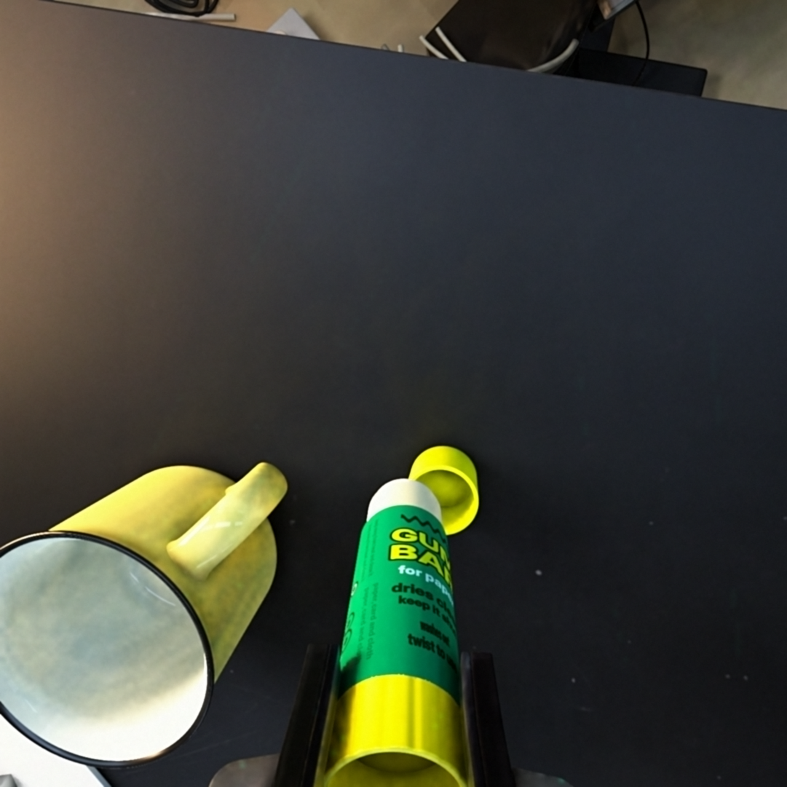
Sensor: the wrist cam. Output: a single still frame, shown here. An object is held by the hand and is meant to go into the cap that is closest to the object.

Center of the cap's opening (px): (440, 500)
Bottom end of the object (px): (404, 507)
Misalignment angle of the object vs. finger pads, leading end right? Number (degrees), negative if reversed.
0
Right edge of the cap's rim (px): (474, 507)
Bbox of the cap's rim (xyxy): [407, 469, 474, 531]
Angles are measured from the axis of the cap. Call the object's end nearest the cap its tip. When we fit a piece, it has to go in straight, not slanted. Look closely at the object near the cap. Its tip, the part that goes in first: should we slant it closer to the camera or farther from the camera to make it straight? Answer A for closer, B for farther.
B
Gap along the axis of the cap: 18.4 mm
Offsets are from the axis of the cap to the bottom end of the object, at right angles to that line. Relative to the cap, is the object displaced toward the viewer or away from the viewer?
Toward the viewer
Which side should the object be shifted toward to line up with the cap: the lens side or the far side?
the far side
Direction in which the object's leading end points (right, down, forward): [0.04, -0.32, 0.95]
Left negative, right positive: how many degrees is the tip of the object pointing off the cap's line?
-6°
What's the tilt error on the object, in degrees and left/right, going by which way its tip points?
6° left
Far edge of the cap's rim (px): (434, 531)
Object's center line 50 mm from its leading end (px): (401, 594)
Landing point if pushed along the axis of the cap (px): (409, 489)
